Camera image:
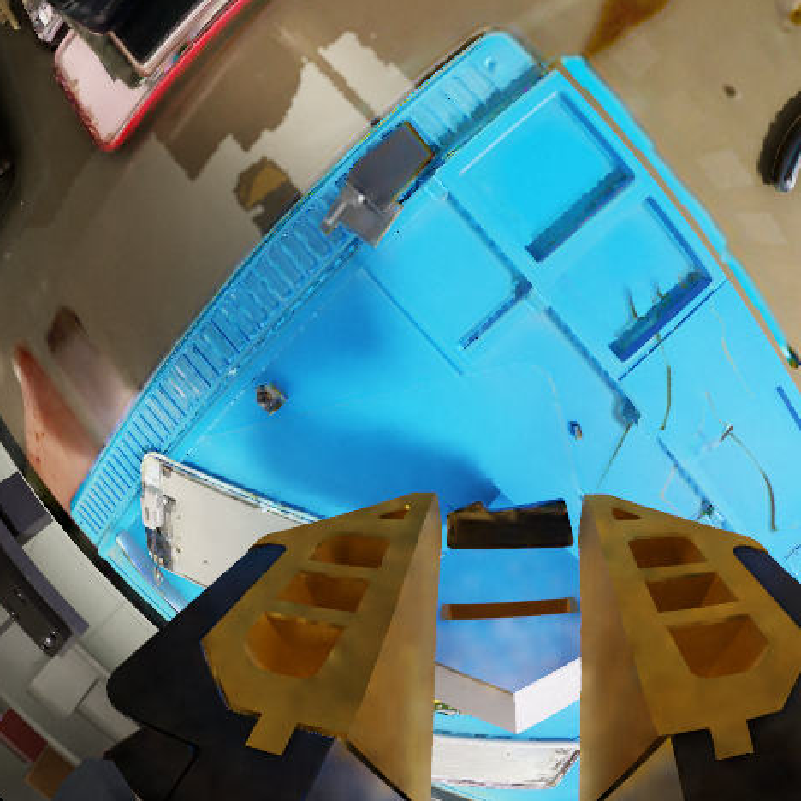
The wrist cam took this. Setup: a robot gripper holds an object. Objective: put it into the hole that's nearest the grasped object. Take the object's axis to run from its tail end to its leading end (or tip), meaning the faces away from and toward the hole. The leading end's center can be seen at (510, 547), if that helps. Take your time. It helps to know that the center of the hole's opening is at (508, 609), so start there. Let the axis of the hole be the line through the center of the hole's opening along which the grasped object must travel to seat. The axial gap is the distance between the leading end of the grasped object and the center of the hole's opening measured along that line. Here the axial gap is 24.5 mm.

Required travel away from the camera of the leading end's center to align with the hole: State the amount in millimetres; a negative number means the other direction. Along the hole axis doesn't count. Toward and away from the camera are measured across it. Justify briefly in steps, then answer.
Leading end at (510, 547), hole at (508, 609)
Gap along the axis ≈ 24.5 mm
Pushed straight in, it lands at (514, 623)
Its miss has a component of 14.4 px towards the camera
Scale that way ≈ 2.82 px/mm
Offset = 14.4 / 2.82 = 5.1 mm
=> 5.1
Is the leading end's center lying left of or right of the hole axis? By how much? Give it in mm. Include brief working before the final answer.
Leading end at (510, 547), hole at (508, 609)
Gap along the axis ≈ 24.5 mm
Pushed straight in, it lands at (514, 623)
Its miss has a component of 4.5 px right
Scale that way ≈ 4.15 px/mm
Offset = 4.5 / 4.15 = 1.1 mm
=> 1.1 mm right
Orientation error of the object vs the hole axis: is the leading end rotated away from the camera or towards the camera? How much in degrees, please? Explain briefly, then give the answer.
Leading end at (510, 547)
10 mm back along its center line: (509, 505)
If it were straight, that would be at (508, 509)
The difference has a component of 3.9 px away from the camera
At about 2.65 px/mm, that's 3.9 / 2.65 = 1.5 mm
Its tail end leans asin(1.5 / 10) = 9° that way, so its leading end points towards the camera
=> 9° towards
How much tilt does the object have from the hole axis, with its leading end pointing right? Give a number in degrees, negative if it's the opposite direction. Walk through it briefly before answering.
Leading end at (510, 547)
10 mm back along its center line: (509, 505)
If it were straight, that would be at (508, 509)
The difference has a component of 0.9 px right
At about 4.95 px/mm, that's 0.9 / 4.95 = 0.2 mm
Its tail end leans asin(0.2 / 10) = 1° that way, so its leading end points left
=> -1
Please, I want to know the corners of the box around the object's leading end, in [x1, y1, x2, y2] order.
[448, 542, 573, 549]
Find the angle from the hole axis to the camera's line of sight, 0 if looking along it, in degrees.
44
